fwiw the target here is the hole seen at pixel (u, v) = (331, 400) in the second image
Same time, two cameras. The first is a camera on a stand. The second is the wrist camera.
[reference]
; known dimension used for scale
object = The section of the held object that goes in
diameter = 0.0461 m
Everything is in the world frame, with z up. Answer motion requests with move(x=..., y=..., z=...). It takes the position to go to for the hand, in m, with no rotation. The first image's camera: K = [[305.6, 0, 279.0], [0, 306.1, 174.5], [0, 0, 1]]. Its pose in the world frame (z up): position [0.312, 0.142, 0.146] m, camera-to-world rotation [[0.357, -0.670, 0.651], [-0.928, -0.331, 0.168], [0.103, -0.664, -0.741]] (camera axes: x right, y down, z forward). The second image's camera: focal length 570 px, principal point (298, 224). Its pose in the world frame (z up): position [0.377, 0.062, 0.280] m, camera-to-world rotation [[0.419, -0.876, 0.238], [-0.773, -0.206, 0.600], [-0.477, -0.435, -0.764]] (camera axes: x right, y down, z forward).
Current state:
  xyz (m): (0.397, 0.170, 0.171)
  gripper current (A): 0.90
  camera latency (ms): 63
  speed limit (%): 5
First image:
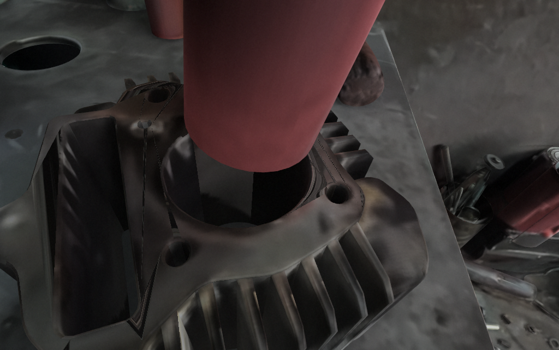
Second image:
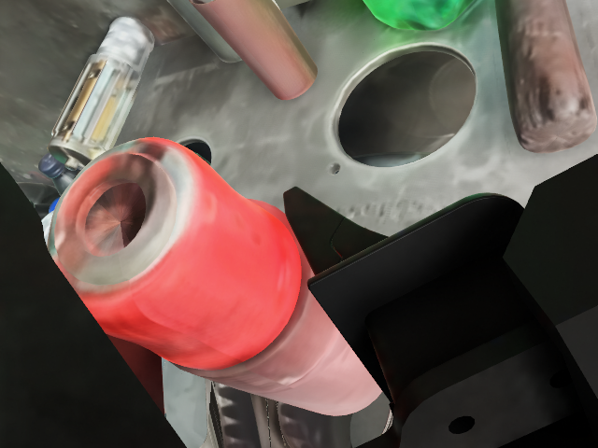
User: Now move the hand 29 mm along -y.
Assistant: move(x=0.397, y=0.141, z=0.171)

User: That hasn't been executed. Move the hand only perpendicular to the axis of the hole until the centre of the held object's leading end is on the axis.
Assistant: move(x=0.380, y=0.167, z=0.171)

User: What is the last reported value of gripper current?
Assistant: 0.90 A
